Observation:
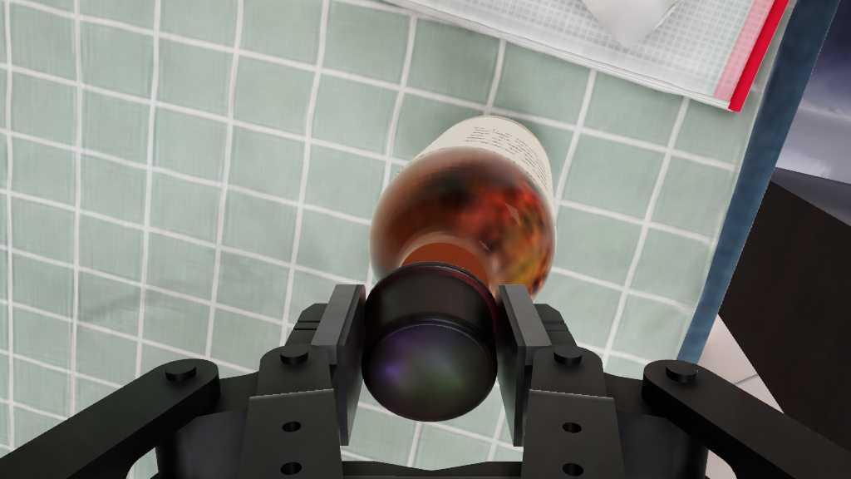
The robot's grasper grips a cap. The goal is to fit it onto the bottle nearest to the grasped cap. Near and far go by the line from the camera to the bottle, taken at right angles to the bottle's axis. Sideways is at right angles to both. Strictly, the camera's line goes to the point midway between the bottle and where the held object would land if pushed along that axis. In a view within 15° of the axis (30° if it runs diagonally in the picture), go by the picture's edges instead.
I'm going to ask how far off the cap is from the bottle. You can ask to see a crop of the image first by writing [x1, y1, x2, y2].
[320, 170, 550, 400]
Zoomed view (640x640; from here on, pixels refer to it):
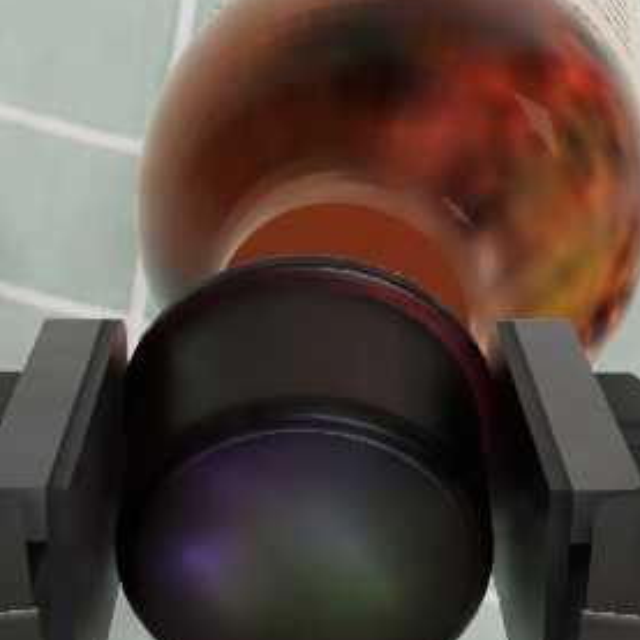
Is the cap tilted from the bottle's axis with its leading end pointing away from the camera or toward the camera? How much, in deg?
Toward, 8°
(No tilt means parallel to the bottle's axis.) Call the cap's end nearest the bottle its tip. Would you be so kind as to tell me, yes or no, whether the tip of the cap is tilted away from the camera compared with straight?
No
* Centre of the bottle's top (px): [340, 326]
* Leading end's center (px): [308, 415]
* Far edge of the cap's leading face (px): [245, 553]
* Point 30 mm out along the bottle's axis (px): [288, 450]
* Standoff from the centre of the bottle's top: 22.1 mm
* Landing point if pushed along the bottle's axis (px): [343, 328]
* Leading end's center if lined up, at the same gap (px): [304, 413]
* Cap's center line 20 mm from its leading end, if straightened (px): [266, 516]
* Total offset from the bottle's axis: 0.4 mm
